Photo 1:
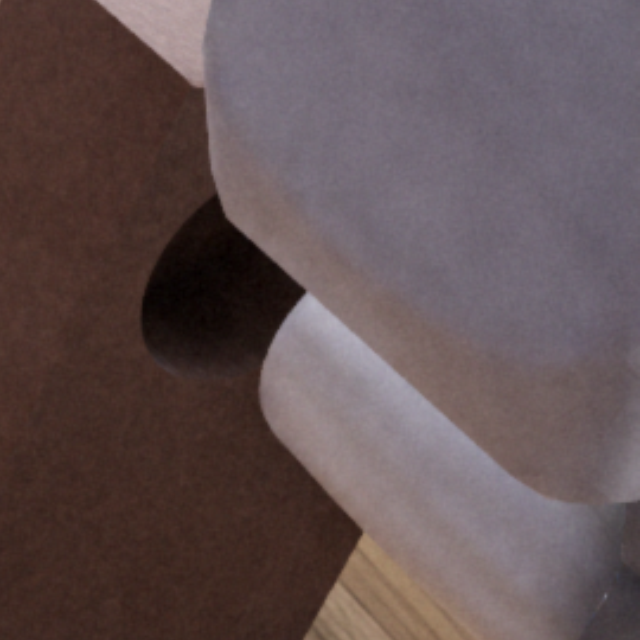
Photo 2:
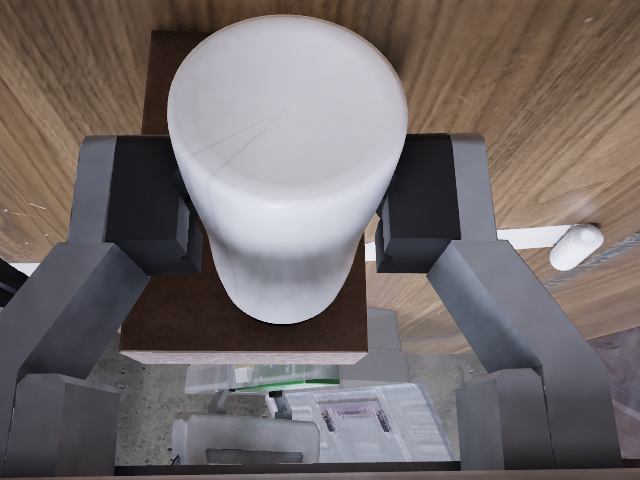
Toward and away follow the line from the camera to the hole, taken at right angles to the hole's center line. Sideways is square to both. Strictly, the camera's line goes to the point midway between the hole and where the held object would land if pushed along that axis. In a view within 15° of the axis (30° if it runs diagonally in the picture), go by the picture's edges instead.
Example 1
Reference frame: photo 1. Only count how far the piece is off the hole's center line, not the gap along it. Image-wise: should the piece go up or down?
Down

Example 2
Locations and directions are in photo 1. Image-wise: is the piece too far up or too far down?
Too far up
